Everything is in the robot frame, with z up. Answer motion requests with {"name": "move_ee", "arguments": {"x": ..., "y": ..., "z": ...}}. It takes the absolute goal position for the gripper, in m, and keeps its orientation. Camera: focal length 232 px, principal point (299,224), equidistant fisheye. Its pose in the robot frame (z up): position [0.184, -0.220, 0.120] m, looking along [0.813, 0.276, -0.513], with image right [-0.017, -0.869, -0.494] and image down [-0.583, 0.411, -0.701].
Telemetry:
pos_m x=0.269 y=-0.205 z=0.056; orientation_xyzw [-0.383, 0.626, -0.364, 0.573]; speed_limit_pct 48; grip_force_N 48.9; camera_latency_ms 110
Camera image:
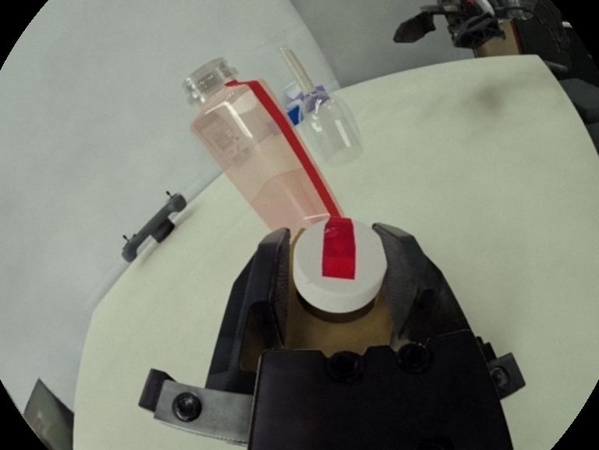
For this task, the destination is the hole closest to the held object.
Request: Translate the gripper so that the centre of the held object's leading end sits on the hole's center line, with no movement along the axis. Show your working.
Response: Now at x=0.269 y=-0.205 z=0.056
Move by x=0.000 y=-0.001 z=0.000
x: 0.269 + 0.000 = 0.269
y: -0.205 - 0.001 = -0.206
z: 0.056 + 0.000 = 0.056
Final answer: {"name": "move_ee", "arguments": {"x": 0.269, "y": -0.206, "z": 0.056}}
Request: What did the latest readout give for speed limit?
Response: 48%
